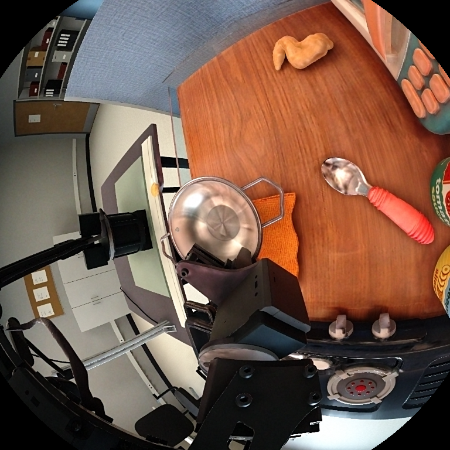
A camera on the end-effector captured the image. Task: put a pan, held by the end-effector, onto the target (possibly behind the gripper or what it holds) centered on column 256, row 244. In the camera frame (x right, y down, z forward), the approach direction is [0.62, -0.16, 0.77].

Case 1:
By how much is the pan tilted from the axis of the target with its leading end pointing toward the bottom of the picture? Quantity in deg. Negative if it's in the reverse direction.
-9
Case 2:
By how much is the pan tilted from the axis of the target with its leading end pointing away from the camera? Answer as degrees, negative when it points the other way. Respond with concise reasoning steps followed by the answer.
If it were straight, the pan would be seen about 40° from end-on
It's seen about 30° from end-on
Its back end leans 40 - 30 = 10° nearer to the camera, so its leading end points further from the camera
=> 10
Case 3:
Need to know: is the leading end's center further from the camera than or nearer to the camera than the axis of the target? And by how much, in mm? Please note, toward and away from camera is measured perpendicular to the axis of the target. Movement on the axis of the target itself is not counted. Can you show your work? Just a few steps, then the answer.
Leading end at (223,223), target at (256,244)
Gap along the axis ≈ 32.9 mm
Pushed straight on, it lands at (240,219)
Its miss has a component of 5.8 px further from the camera
Scale that way ≈ 0.71 px/mm
Offset = 5.8 / 0.71 = 8.2 mm
=> 8.2 mm further
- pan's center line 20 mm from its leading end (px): (214,228)
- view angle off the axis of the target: 33°
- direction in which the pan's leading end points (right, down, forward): [0.42, -0.25, 0.87]
